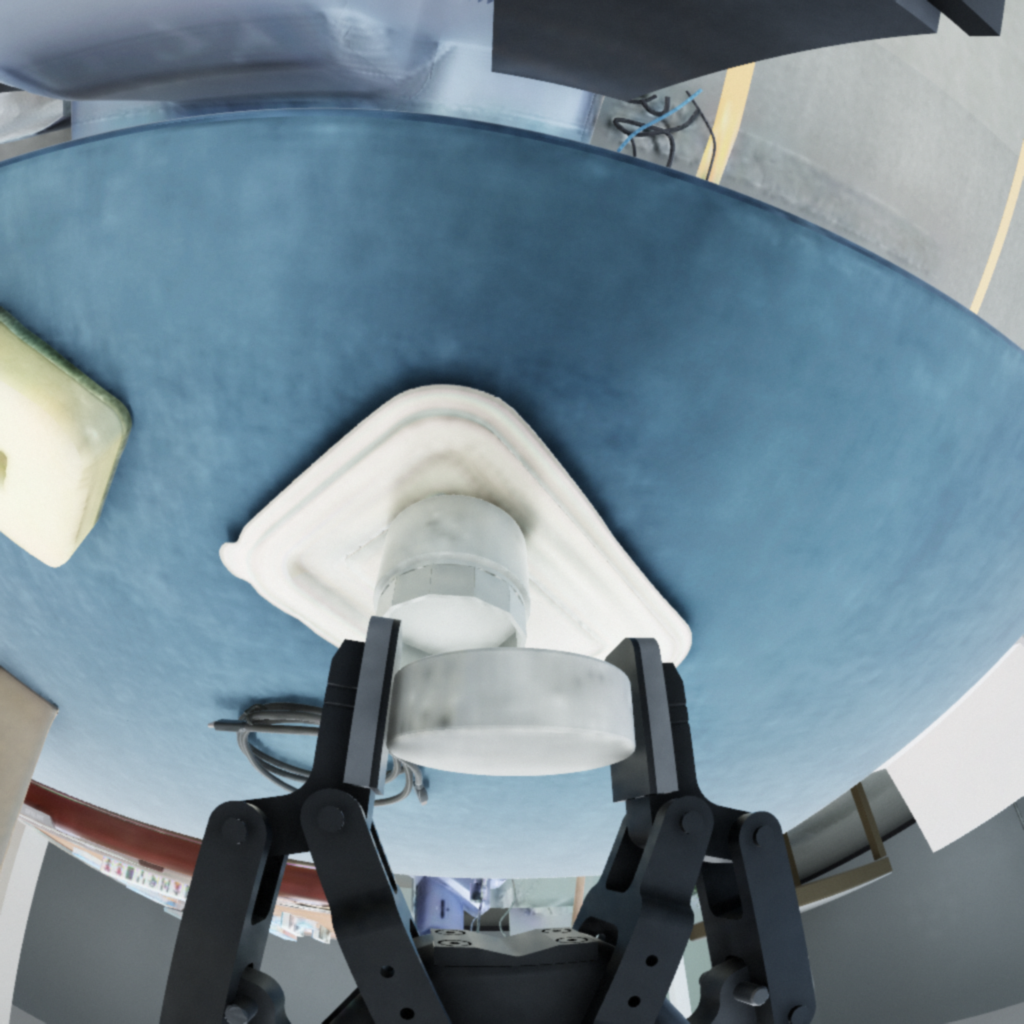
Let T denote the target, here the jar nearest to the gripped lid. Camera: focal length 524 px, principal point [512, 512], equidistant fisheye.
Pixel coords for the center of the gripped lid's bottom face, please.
[511, 690]

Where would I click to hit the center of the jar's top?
[449, 646]

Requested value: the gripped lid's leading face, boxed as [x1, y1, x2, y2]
[393, 645, 630, 720]

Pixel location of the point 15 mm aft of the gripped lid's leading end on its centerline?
[510, 754]

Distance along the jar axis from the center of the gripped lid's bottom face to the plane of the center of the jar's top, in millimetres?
33.0 mm

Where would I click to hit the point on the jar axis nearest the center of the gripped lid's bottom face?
[445, 742]

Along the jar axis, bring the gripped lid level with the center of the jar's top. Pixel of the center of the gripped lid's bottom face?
[506, 586]

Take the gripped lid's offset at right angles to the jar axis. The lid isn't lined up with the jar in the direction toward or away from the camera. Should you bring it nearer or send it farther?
Farther

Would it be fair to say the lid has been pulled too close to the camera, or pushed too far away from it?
pulled

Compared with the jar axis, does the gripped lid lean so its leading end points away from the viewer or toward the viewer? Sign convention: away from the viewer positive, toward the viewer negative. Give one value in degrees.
-14

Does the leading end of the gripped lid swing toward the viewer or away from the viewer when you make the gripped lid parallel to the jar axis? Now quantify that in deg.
Away, 14 deg

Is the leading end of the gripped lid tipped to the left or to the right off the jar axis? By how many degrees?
Right, 2 deg
